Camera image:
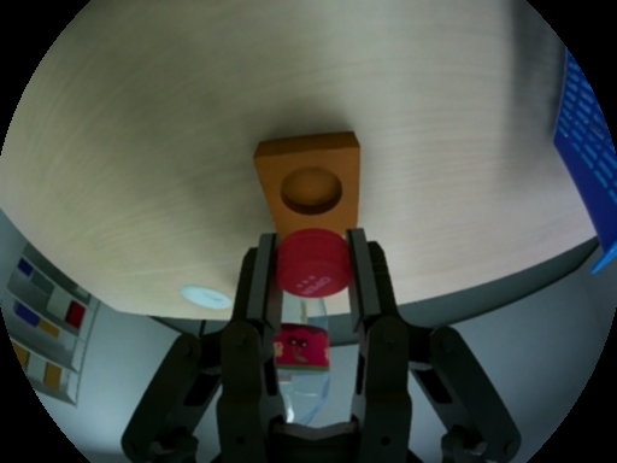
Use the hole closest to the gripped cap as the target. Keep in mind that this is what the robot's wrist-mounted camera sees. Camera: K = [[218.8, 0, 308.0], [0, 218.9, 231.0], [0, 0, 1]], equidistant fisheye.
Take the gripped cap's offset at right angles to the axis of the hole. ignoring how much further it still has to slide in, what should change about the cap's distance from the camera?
make it farther
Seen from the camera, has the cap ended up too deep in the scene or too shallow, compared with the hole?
Too shallow
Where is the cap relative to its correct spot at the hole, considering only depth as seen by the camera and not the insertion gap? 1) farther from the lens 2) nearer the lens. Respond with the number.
2
